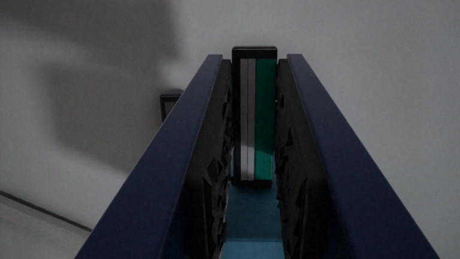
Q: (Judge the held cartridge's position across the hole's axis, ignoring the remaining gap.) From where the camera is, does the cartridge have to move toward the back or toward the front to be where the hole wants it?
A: back

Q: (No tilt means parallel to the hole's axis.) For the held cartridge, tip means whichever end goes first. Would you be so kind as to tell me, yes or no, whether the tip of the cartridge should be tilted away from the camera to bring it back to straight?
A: No
